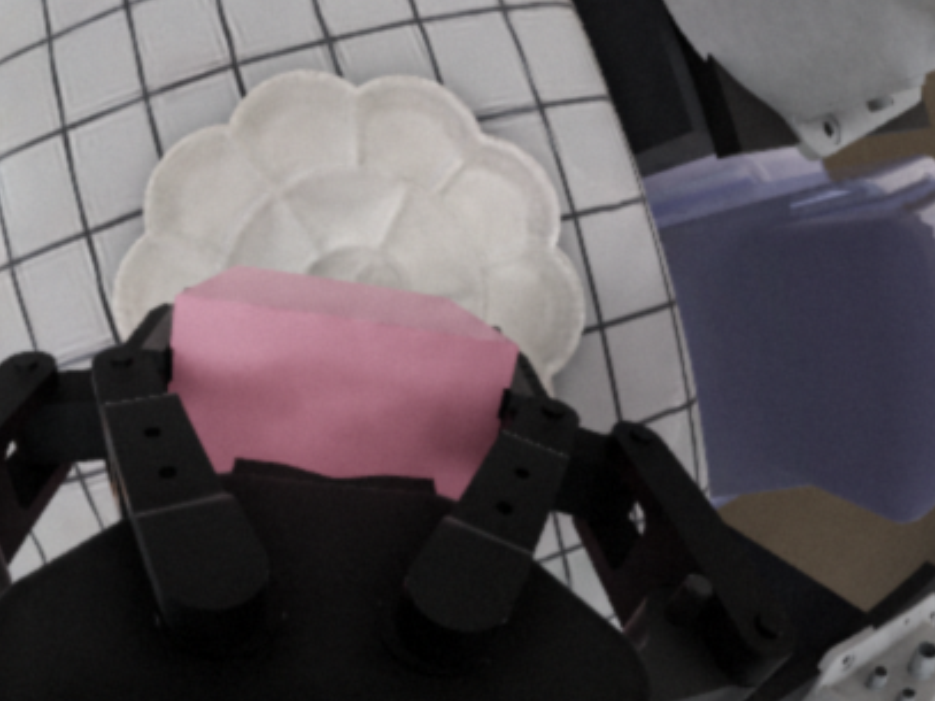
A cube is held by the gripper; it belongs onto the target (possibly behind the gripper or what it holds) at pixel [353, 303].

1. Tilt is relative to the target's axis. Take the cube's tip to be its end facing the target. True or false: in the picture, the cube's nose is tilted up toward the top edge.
True

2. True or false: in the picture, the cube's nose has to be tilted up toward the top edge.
False

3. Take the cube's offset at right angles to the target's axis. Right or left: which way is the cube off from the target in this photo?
It's off to the left.

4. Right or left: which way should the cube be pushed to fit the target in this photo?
It should be pushed to the right.

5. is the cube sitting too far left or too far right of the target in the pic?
too far left

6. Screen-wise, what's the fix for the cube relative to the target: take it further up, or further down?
Take it further up on the screen.
